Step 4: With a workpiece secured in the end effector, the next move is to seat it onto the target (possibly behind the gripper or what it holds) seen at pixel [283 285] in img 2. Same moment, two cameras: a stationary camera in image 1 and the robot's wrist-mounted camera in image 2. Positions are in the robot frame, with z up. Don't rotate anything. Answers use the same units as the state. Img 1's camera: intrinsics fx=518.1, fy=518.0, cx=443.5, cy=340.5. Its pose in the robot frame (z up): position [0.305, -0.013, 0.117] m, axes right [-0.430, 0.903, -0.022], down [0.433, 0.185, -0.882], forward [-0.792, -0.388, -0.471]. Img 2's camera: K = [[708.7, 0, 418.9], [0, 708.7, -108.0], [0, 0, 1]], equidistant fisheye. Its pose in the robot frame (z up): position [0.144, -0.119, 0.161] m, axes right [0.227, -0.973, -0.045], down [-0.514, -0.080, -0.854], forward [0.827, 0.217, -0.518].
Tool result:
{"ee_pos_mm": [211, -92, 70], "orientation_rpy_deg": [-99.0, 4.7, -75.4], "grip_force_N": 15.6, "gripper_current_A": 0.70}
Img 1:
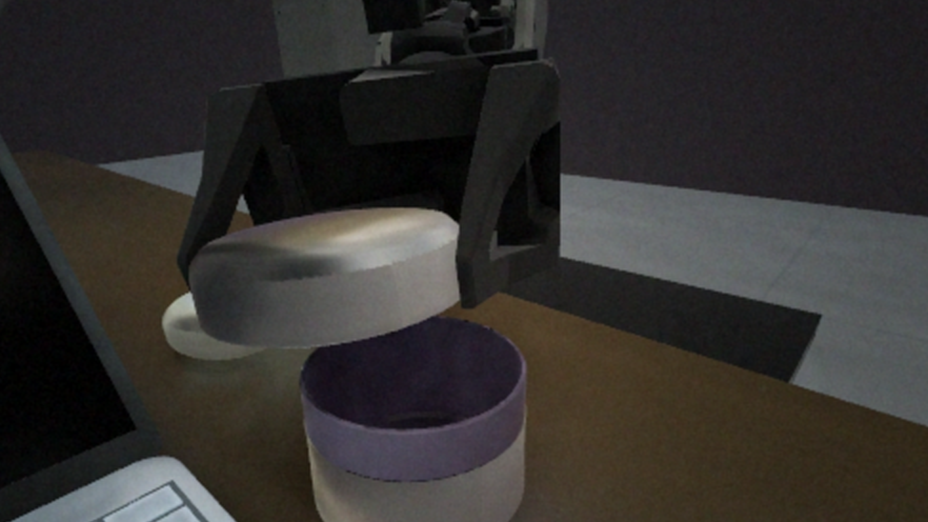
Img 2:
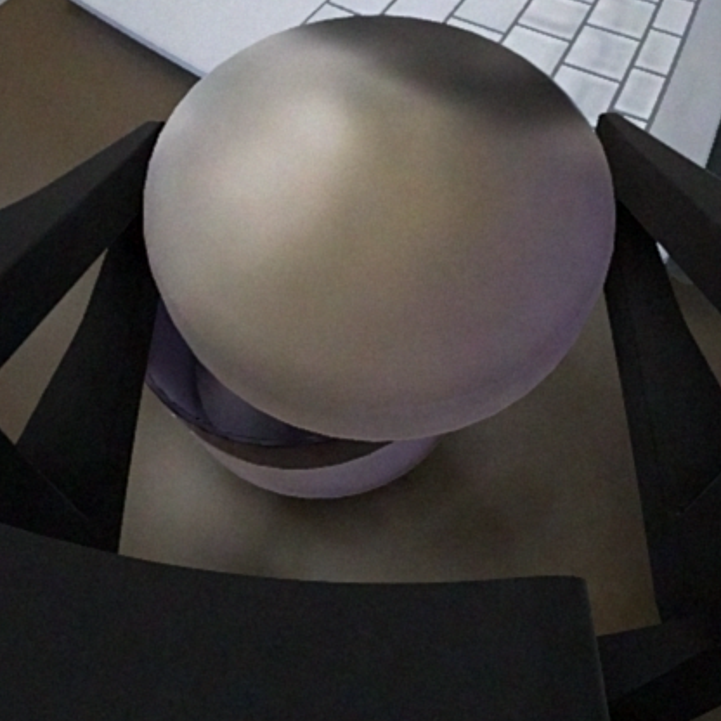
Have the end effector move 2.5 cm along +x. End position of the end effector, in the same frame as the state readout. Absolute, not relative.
[236, -92, 70]

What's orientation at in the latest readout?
[-99.0, 4.7, -75.4]
